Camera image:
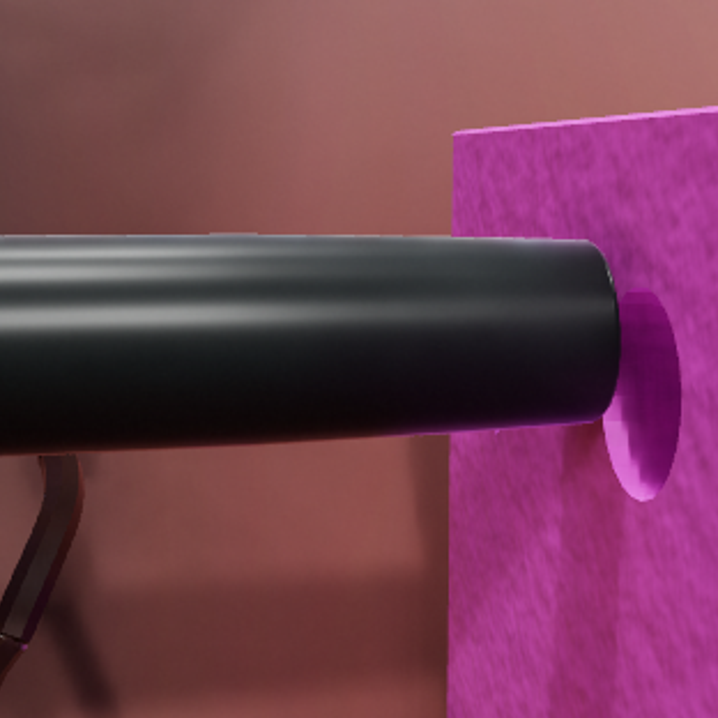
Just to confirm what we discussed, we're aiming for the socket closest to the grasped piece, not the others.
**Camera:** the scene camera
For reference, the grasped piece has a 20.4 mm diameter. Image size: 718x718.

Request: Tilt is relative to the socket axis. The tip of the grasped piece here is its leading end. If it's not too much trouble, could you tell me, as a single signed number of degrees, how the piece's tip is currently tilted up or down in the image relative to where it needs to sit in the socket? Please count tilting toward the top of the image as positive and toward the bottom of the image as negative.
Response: +2°
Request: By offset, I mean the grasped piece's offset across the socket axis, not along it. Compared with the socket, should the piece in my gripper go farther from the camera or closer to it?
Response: It should go closer to the camera.
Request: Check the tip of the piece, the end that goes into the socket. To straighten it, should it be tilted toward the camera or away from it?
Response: Away from it
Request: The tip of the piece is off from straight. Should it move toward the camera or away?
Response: away
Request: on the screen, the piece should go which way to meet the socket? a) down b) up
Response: a
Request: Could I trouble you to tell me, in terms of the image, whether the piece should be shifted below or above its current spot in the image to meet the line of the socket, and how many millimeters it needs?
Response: Below, 6.5 mm
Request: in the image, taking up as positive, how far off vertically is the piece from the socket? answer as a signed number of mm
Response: +6.5 mm
